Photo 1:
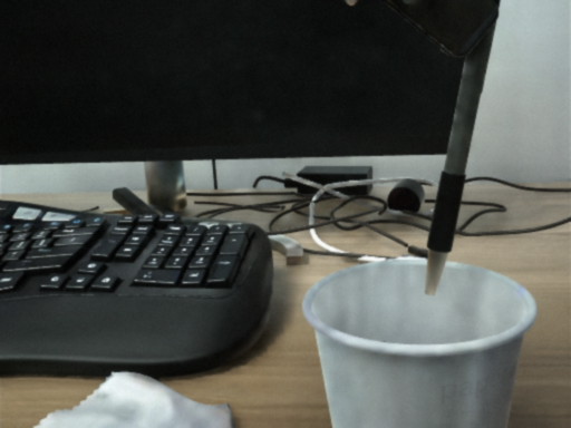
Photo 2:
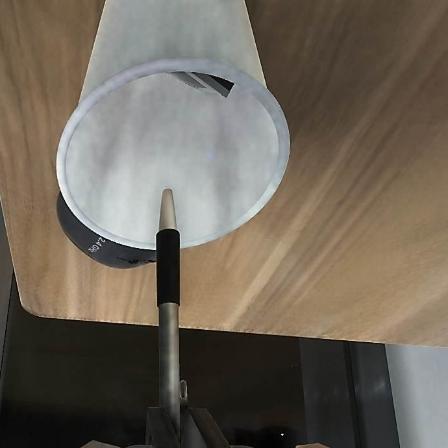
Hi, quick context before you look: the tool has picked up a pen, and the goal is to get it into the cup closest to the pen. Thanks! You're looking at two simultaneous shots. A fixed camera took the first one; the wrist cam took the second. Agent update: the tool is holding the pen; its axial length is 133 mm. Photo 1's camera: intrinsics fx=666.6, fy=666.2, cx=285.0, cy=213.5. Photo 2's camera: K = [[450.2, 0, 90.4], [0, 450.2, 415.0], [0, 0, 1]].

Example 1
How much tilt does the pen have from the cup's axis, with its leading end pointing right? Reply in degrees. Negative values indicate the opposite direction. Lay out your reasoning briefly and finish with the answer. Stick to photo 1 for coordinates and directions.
Leading end at [429, 293]
50 mm back along its center line: [454, 168]
If it were straight, that would be at [430, 168]
The difference has a component of 24.5 px right
At about 2.76 px/mm, that's 24.5 / 2.76 = 8.9 mm
Its tail end leans asin(8.9 / 50) = 10° that way, so its leading end points left
Answer: -10
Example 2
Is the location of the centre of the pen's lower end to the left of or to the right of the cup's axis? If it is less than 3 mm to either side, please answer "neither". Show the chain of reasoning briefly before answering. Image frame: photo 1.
Leading end at [429, 293], cup at [415, 297]
Gap along the axis ≈ 1.1 mm
Pushed straight in, it lands at [429, 296]
Its miss has a component of 14.1 px right
Scale that way ≈ 2.61 px/mm
Offset = 14.1 / 2.61 = 5.4 mm
Answer: Right
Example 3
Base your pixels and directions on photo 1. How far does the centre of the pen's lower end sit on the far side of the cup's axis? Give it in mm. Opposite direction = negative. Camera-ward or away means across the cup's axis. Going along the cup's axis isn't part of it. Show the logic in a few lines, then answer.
Photo 1: leading end at [429, 293], cup at [415, 297]
Photo 2: leading end at [167, 191], cup at [167, 178]
Let g be the gap along the axis, d the offset away from photo 1's camera, and s the offset to the right in photo 1
s ≈ 5.4 mm
In photo 1 it looks 1.4 mm out along the axis: 0.92 g + 0.39 d = 1.4
In photo 2 it looks -0.2 mm across the axis (right is positive): 0.97 d - 0.25 s = -0.2
Solving: g = 1.0 mm, d = 1.2 mm
Answer: +1.2
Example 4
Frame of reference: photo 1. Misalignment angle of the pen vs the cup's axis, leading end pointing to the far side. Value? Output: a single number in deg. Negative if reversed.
-4
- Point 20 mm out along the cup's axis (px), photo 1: [415, 248]
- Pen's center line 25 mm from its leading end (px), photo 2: [167, 249]
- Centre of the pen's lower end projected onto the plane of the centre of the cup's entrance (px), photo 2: [167, 189]
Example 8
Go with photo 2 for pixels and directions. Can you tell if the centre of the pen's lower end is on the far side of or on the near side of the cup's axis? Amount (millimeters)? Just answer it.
5.5 mm to the far side
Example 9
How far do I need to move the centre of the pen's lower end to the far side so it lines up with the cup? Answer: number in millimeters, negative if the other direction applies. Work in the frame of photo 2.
-5.5
